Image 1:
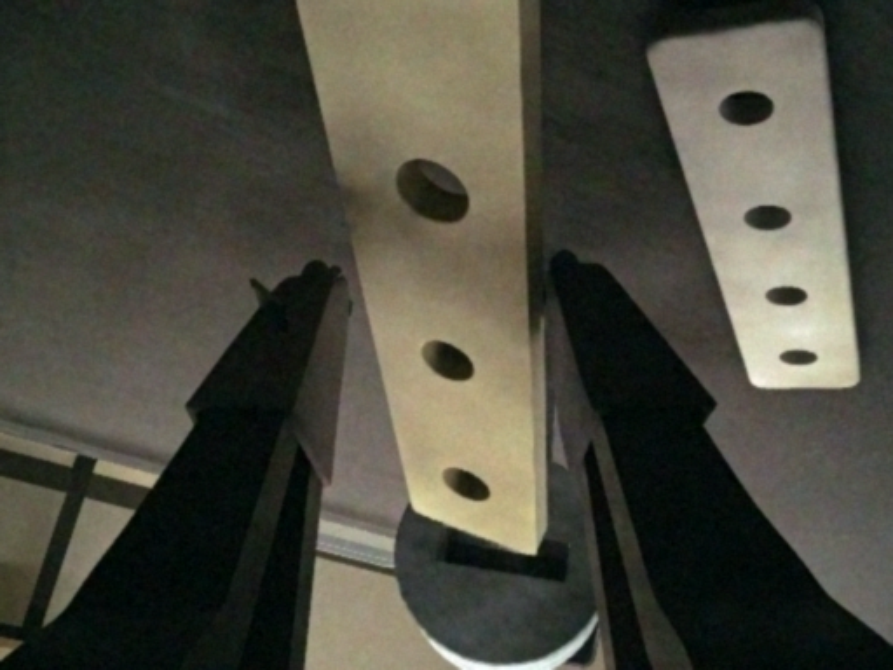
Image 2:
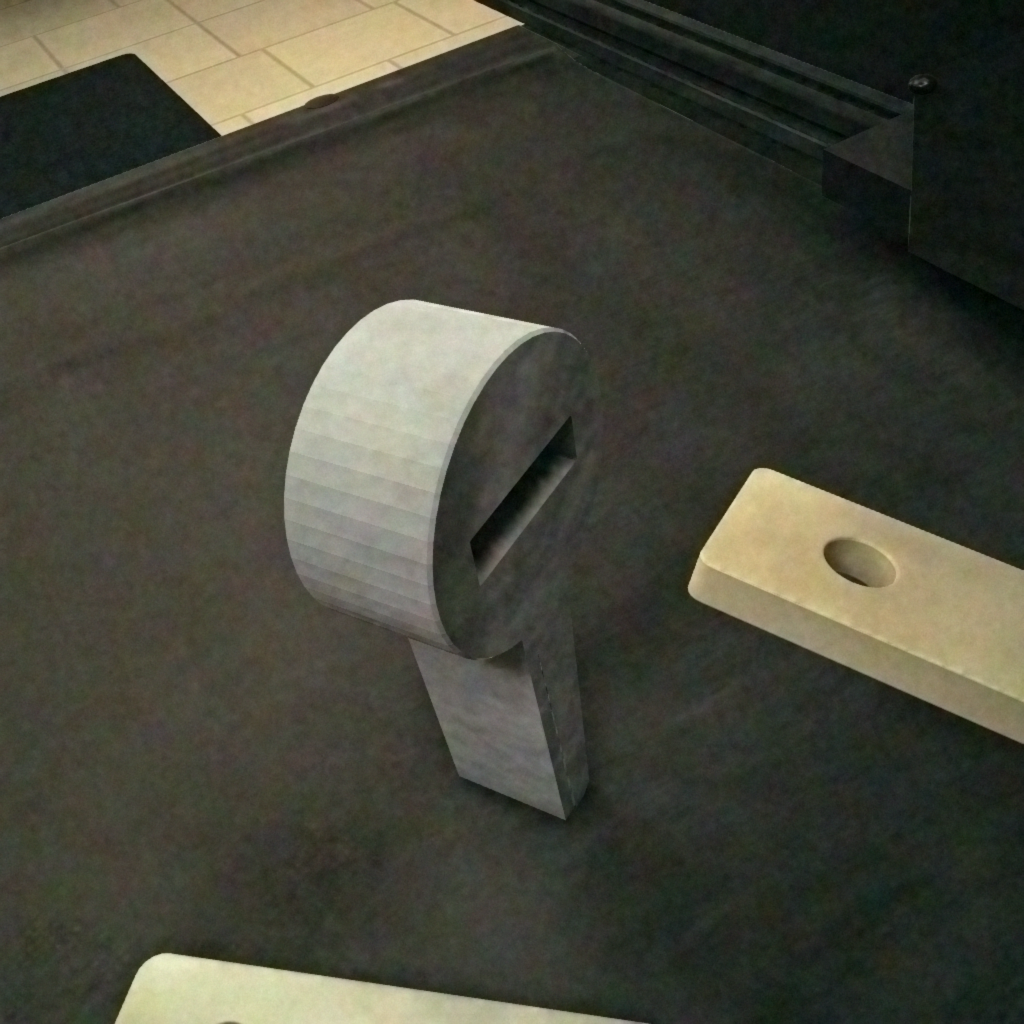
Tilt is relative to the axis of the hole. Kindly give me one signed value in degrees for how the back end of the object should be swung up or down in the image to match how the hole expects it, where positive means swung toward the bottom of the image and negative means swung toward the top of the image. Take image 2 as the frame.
-8°
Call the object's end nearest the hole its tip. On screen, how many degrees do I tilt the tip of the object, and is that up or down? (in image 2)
8°, down
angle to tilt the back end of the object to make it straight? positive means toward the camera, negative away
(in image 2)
+12°
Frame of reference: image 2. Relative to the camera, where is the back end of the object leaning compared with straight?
Away from the camera
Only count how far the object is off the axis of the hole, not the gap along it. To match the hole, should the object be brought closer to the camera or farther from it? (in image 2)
Closer
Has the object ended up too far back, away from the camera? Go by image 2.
Yes
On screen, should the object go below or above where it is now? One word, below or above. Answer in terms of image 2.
below
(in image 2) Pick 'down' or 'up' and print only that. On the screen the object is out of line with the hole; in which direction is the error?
up
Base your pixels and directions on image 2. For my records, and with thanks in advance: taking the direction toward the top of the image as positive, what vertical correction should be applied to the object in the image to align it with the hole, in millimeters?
-3 mm
